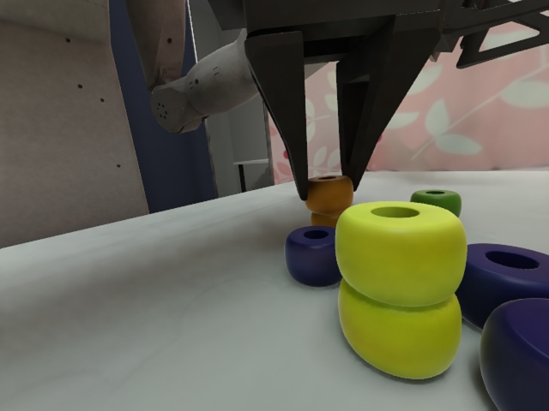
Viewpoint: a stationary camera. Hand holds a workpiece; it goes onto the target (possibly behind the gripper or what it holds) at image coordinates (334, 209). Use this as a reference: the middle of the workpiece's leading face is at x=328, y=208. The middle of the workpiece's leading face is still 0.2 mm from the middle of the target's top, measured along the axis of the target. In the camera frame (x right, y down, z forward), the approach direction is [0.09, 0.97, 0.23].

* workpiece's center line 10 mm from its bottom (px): x=327, y=192
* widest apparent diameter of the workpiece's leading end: 44 px
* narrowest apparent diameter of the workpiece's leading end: 11 px
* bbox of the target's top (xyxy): [312, 204, 356, 215]
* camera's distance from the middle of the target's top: 13.5 cm
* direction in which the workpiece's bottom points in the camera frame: [0.11, 0.97, 0.24]
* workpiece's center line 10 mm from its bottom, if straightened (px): x=327, y=192
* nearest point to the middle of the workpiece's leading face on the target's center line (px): x=334, y=209

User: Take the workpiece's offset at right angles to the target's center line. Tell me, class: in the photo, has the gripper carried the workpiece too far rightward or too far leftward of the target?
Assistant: It has carried it too far leftward.

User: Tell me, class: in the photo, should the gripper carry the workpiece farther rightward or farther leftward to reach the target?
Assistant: It should carry it farther rightward.

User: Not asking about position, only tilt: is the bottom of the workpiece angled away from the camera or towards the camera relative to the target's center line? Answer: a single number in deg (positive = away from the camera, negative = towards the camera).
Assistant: 1

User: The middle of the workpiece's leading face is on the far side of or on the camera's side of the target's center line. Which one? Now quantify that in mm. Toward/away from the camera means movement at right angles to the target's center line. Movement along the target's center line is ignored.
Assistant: Unclear from this view: probably between 0 mm and 10 mm to the far side. I'd look again from closer, or from another side.
